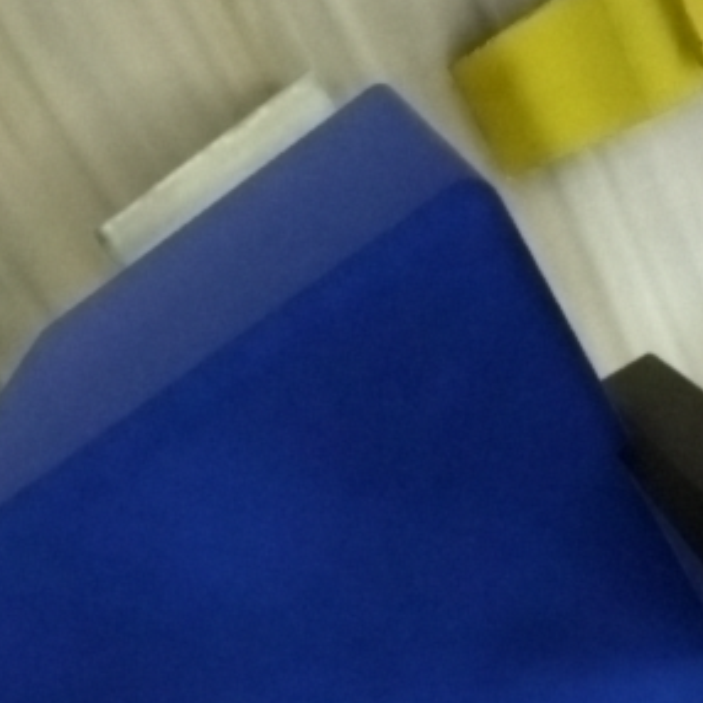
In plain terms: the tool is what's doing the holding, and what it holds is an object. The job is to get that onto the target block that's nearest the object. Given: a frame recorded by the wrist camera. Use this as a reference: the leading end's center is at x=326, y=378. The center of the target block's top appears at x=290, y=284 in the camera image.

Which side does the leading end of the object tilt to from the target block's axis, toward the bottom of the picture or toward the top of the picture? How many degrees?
8.0° up
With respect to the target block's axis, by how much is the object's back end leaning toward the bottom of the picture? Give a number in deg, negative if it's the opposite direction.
8.0
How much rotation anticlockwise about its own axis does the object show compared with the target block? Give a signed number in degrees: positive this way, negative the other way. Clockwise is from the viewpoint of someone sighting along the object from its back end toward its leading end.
0.4
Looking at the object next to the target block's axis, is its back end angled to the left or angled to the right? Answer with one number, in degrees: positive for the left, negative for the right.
-0.2
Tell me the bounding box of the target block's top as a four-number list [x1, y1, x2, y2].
[79, 64, 481, 476]
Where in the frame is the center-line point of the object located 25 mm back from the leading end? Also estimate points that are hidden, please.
x=340, y=479
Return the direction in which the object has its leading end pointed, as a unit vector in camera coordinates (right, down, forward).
[-0.13, -0.43, 0.90]
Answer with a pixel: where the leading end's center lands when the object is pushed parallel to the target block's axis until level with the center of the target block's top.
x=309, y=287
